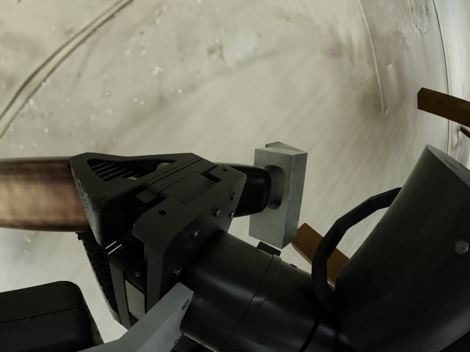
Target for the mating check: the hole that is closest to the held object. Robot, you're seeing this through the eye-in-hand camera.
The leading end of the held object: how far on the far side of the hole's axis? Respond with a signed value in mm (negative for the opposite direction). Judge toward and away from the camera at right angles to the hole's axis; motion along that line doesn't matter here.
-2.1
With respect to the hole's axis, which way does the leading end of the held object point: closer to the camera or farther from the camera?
Closer
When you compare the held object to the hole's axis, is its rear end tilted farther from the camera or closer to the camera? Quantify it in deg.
Farther, 17 degrees
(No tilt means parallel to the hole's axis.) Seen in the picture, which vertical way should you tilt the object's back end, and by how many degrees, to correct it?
Down, 13°
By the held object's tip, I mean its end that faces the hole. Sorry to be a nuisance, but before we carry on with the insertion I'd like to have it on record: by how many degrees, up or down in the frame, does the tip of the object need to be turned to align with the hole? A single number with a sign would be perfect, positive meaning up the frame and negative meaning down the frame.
+13°
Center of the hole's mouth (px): (272, 187)
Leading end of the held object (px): (267, 189)
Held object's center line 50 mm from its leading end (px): (215, 191)
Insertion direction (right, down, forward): [0.66, -0.15, 0.73]
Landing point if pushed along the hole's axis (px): (274, 187)
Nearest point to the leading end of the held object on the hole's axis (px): (265, 189)
